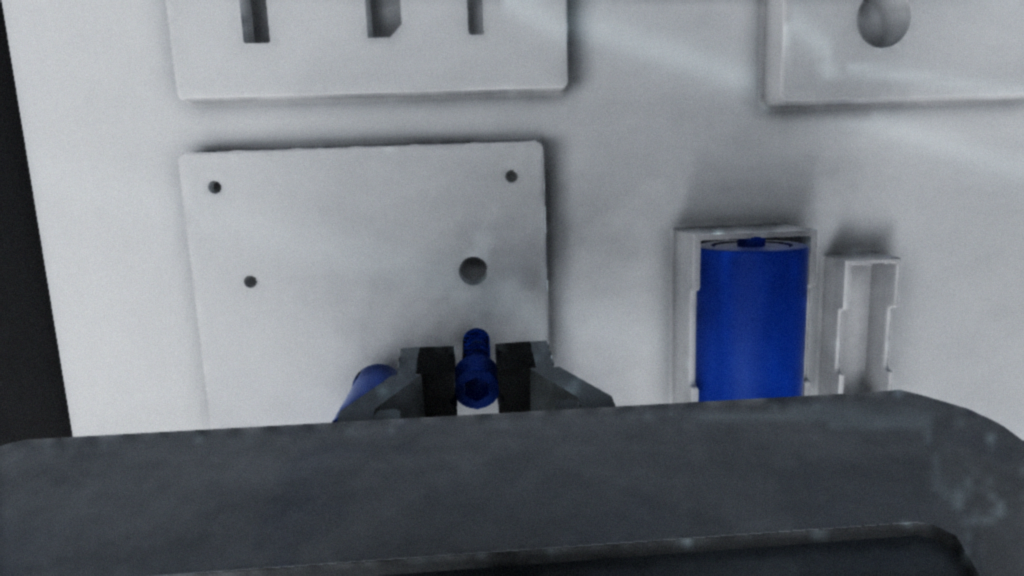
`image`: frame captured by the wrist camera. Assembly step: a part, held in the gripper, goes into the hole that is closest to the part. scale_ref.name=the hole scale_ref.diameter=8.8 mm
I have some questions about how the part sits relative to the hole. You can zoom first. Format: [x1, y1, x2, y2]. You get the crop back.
[350, 230, 600, 480]
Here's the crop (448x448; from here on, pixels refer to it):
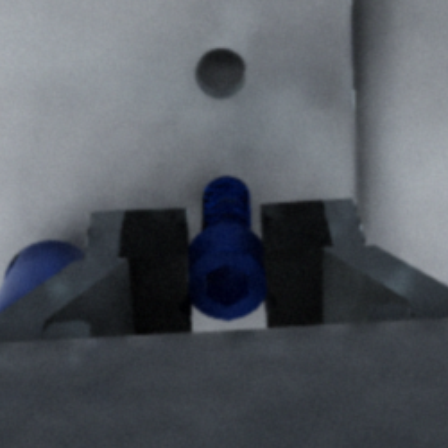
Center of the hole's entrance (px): (221, 73)
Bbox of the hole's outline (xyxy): [196, 48, 246, 98]
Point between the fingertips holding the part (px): (225, 239)
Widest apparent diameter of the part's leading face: 47 px
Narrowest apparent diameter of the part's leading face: 41 px
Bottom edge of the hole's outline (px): (221, 98)
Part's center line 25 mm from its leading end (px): (226, 274)
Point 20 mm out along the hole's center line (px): (221, 91)
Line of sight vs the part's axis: 29°
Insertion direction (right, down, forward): [-0.06, -0.17, 0.98]
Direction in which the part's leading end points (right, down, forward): [-0.06, -0.41, 0.91]
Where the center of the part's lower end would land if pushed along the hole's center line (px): (225, 182)
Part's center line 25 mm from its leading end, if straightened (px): (227, 236)
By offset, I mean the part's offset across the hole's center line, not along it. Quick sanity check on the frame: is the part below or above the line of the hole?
Below
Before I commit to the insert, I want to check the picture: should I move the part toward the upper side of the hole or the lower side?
Move it toward the upper side in the picture.
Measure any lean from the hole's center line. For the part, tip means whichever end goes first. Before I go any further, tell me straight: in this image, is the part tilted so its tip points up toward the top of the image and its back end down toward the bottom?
Yes
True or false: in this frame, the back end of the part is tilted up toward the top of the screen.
False
